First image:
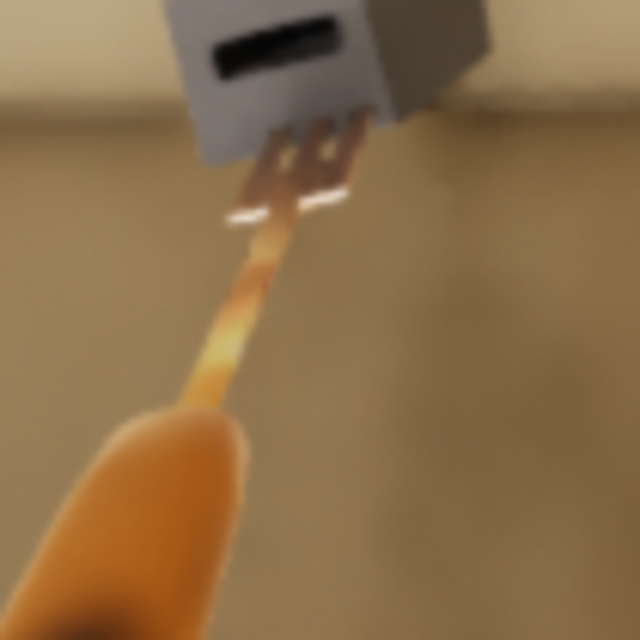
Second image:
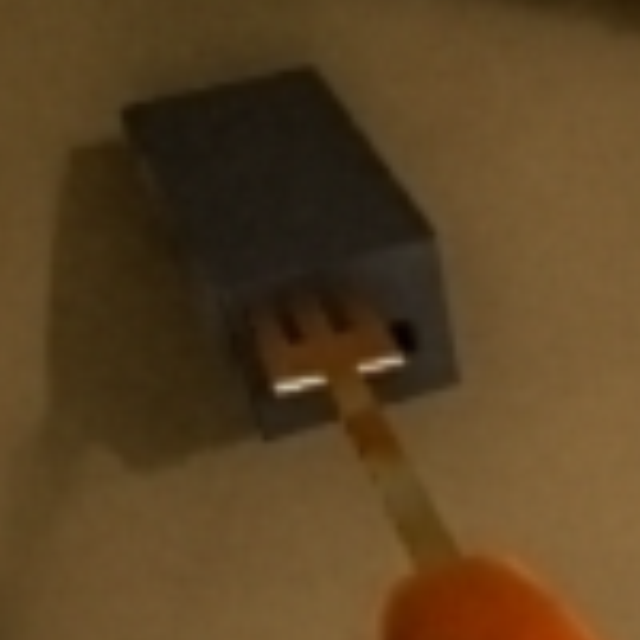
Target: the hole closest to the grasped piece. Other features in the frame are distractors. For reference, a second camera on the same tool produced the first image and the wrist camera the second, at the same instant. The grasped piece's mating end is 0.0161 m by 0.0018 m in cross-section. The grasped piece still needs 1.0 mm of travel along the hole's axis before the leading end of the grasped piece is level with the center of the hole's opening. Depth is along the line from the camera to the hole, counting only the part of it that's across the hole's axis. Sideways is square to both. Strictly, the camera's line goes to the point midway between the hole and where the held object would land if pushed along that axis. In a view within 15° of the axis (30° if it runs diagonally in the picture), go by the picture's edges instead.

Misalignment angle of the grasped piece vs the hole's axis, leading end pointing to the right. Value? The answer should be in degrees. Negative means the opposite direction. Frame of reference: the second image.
0

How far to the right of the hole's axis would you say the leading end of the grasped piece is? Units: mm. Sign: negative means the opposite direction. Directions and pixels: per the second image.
-2

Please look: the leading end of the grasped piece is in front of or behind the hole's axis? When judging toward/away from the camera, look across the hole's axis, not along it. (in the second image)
in front

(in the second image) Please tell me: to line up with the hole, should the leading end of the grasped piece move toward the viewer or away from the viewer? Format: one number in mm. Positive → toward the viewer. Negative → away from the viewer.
-11

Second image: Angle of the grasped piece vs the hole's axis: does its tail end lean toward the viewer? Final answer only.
yes

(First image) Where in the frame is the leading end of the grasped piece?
(324, 119)

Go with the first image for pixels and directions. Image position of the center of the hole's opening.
(275, 47)

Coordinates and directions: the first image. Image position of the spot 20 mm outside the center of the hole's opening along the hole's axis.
(223, 75)

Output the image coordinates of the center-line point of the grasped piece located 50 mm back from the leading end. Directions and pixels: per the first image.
(243, 308)

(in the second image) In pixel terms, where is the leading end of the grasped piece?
(300, 298)

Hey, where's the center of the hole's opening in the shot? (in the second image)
(348, 354)

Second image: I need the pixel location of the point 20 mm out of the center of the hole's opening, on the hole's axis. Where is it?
(397, 435)

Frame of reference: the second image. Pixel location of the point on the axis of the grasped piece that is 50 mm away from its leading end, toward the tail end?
(384, 446)

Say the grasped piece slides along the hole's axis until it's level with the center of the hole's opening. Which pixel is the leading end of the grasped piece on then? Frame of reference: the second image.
(298, 294)

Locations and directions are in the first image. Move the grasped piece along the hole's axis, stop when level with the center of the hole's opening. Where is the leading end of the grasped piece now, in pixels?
(326, 117)

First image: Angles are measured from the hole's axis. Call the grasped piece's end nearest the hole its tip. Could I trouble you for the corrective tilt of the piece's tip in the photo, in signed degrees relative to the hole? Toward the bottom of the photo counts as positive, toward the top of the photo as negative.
+14°

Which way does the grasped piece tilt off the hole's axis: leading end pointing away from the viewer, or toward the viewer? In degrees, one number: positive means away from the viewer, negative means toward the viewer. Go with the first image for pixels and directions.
1

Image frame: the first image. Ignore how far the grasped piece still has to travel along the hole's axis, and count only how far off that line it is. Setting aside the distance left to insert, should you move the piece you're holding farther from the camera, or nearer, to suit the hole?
Farther

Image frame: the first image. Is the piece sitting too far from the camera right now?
No
